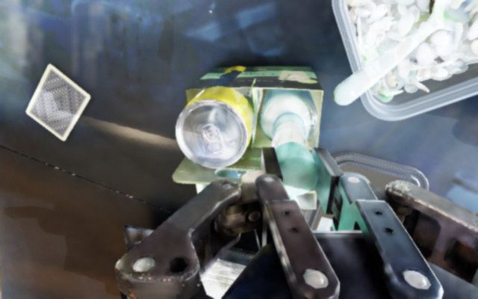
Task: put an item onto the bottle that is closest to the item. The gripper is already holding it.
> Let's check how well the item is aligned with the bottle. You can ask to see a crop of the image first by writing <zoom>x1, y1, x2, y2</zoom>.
<zoom>240, 120, 340, 220</zoom>
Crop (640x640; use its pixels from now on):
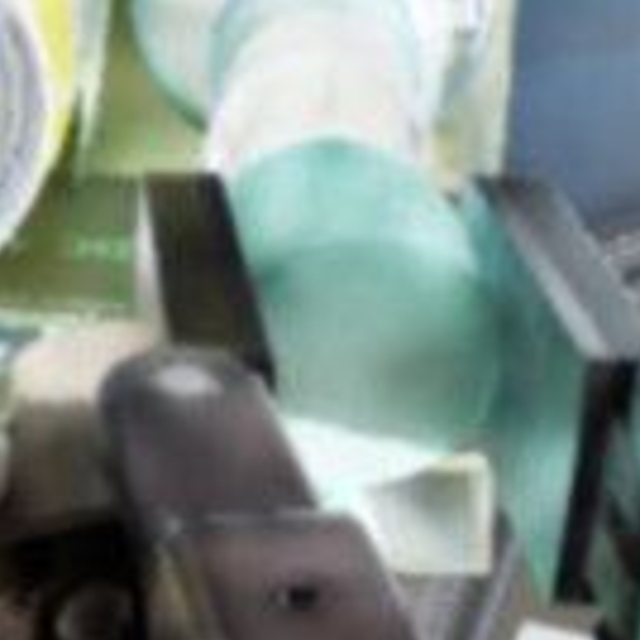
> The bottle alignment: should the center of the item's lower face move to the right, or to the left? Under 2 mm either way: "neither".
neither
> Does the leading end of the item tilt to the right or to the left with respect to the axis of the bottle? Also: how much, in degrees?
8 degrees left
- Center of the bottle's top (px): [320, 212]
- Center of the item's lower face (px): [322, 257]
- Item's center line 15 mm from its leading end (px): [349, 334]
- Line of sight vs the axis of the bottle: 25 degrees
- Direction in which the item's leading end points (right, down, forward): [0.00, -0.42, 0.91]
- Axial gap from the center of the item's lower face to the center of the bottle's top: 11 mm
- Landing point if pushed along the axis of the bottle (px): [320, 210]
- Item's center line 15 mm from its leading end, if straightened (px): [324, 334]
